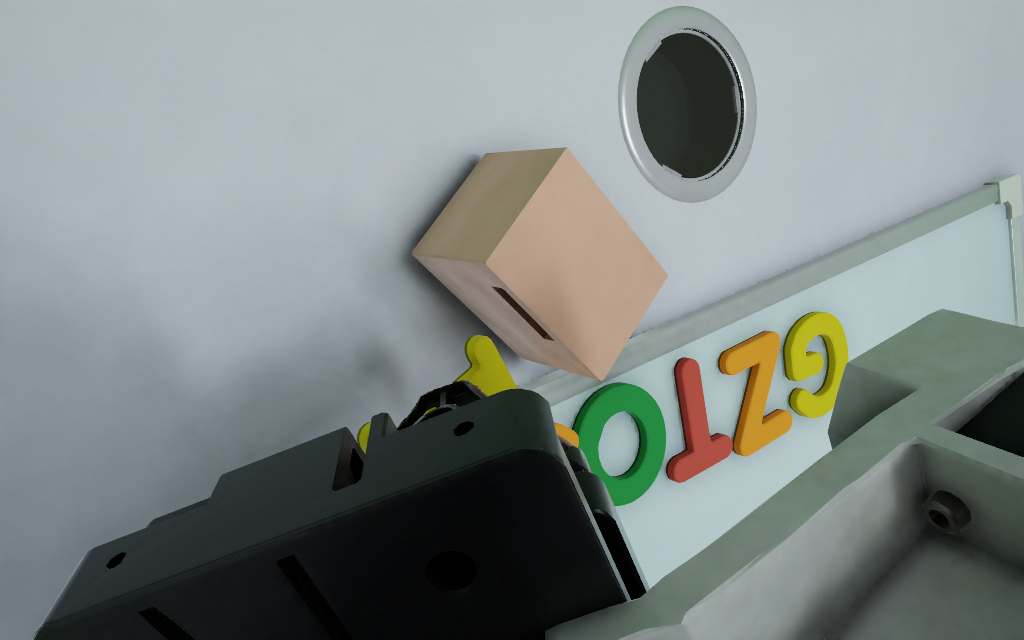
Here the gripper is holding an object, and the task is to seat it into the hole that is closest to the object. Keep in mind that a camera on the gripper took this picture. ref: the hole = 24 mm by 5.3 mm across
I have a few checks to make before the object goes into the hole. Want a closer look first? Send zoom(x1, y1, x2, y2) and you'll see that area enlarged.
zoom(450, 230, 640, 420)
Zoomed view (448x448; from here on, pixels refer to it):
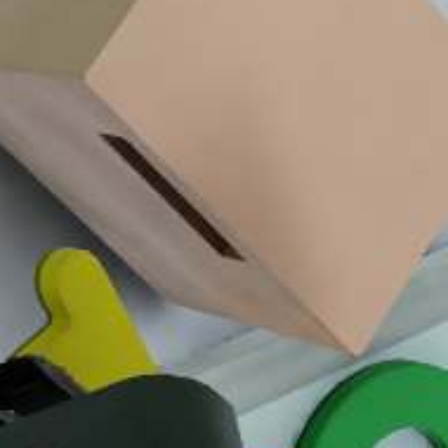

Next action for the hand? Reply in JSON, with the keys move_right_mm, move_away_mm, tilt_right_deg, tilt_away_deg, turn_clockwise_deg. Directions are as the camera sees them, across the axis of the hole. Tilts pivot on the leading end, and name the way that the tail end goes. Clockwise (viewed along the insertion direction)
{"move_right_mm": -2.8, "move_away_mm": -0.4, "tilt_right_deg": 12, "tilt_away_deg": 18, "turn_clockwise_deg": 1}

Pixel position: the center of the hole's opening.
x=174, y=199

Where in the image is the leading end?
x=124, y=319

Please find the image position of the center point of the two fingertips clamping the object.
x=12, y=428

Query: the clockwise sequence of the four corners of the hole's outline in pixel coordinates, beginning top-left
x=97, y=132, x=124, y=137, x=249, y=263, x=221, y=256

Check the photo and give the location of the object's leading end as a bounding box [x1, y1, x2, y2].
[72, 241, 174, 396]

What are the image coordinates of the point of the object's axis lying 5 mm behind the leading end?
x=95, y=346

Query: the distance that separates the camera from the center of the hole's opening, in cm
20.9 cm

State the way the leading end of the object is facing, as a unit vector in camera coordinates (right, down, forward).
[0.63, -0.56, 0.54]

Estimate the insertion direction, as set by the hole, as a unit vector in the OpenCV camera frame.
[0.54, -0.80, 0.27]

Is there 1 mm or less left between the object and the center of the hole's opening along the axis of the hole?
No

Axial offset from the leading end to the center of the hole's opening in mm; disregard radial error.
14.9 mm

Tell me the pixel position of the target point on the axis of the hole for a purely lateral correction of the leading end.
x=103, y=304

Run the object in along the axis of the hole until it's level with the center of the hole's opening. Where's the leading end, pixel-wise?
x=194, y=214
